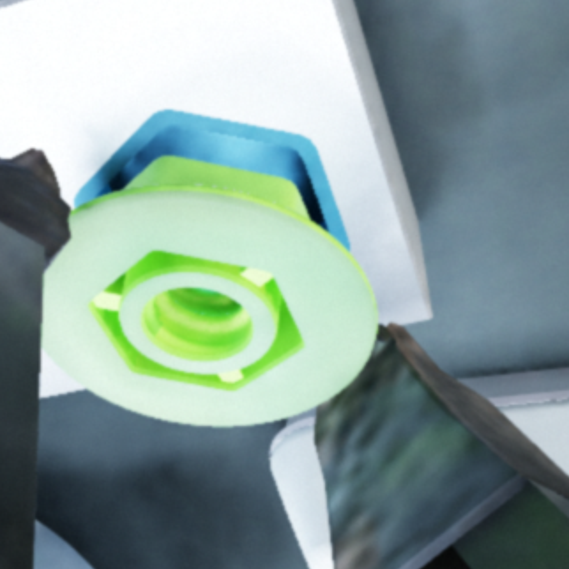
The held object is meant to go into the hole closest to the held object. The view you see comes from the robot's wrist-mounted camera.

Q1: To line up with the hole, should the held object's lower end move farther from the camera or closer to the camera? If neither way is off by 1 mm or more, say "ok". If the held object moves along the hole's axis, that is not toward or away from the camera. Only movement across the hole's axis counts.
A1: ok

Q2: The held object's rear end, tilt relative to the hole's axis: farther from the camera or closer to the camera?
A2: Farther

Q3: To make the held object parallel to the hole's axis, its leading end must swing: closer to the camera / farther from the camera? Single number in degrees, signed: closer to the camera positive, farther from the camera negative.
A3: -7

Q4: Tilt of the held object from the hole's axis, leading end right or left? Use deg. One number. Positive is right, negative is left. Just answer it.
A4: 1

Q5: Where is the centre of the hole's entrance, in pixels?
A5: (212, 226)

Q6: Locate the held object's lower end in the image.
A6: (210, 243)

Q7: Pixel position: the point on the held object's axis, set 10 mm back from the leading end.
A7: (199, 311)

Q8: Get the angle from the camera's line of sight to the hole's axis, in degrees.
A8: 38

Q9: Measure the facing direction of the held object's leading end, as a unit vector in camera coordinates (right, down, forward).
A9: [0.10, -0.68, 0.73]

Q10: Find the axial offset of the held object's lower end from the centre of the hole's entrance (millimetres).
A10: 2.9

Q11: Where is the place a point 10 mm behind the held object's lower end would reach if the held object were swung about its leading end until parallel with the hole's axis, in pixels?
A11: (201, 304)

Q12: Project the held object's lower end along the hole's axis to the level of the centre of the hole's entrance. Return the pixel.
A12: (212, 228)
